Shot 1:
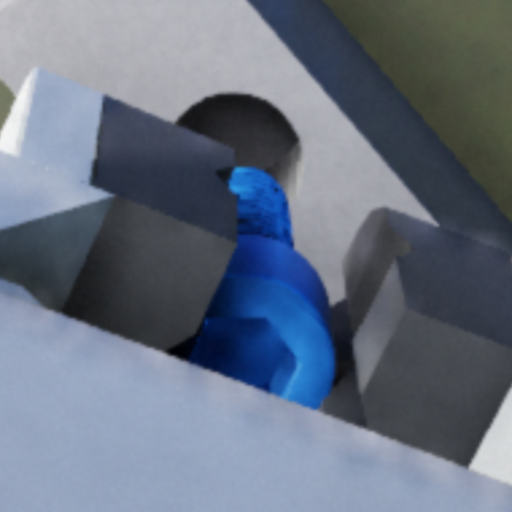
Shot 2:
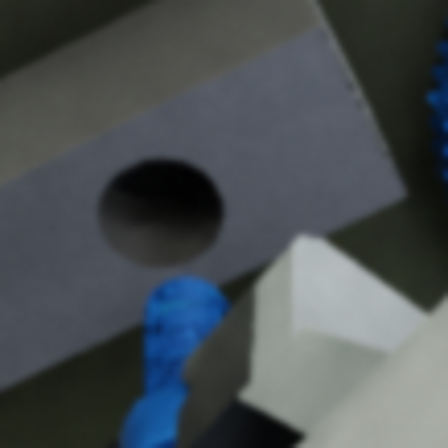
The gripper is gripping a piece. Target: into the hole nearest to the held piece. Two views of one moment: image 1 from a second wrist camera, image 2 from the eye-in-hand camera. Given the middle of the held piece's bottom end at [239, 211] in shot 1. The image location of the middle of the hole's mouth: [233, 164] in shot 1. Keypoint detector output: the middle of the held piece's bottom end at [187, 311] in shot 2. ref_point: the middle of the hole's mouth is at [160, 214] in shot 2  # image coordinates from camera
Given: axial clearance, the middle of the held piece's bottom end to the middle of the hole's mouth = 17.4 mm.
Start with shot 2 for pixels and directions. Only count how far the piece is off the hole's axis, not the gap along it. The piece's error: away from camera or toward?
Away from the camera.

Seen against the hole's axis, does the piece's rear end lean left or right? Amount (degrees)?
left, 2 degrees
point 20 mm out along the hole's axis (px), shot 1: [220, 246]
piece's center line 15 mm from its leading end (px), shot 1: [241, 287]
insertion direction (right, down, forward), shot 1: [0.01, -0.15, 0.99]
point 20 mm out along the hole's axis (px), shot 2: [172, 308]
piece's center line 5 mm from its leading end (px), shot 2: [189, 340]
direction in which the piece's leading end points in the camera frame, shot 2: [-0.02, -0.55, 0.83]
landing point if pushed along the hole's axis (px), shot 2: [175, 229]
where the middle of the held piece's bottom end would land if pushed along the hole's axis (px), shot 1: [249, 143]

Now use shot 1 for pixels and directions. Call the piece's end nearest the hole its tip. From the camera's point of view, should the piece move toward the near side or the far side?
Toward the far side.

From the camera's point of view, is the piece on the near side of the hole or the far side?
The near side.
